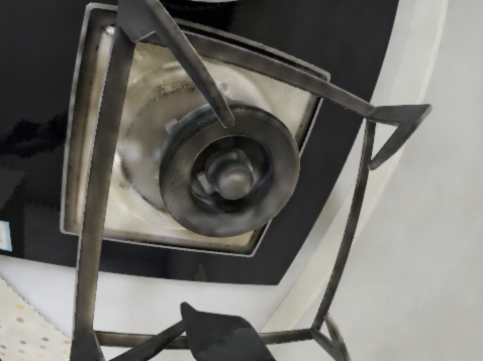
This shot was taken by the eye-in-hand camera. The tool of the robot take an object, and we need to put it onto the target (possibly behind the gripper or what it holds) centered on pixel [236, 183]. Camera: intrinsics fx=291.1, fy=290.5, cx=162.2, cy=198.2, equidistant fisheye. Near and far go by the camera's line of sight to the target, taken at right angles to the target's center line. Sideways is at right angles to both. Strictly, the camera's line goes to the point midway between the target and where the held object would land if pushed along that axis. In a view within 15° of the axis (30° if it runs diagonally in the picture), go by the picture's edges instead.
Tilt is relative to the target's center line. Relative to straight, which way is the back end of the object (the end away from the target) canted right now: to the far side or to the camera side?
Camera side
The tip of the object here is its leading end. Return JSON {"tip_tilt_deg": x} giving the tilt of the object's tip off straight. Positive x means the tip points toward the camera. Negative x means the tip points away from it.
{"tip_tilt_deg": -13}
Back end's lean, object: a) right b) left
a
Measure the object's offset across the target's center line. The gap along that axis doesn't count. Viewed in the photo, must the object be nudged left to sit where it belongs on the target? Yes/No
No
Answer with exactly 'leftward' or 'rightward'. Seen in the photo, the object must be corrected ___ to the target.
rightward
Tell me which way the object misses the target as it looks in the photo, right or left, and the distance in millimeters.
Left, 3.2 millimeters
